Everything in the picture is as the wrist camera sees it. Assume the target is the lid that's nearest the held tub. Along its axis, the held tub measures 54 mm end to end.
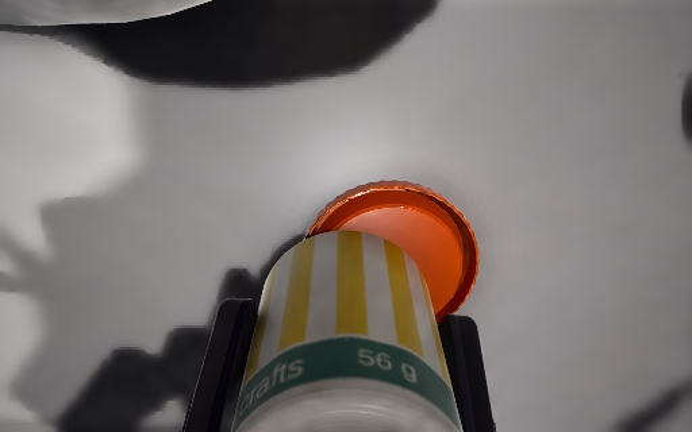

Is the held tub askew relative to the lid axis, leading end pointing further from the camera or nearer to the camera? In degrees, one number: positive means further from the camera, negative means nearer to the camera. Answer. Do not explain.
7
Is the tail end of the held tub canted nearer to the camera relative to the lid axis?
Yes
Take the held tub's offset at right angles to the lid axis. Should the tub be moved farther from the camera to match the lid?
No
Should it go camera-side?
Yes.
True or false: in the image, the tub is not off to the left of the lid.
False
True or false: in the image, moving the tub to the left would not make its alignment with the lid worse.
False
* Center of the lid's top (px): (389, 273)
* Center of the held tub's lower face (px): (345, 309)
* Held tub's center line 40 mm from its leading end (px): (346, 426)
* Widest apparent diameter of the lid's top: 148 px
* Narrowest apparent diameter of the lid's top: 126 px
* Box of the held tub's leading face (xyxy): [261, 230, 429, 379]
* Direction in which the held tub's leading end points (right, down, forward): [0.00, -0.29, 0.96]
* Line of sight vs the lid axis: 33°
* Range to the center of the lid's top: 11.5 cm
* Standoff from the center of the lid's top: 7 mm
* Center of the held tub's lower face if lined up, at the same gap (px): (392, 287)
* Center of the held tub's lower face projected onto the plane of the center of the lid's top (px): (345, 294)
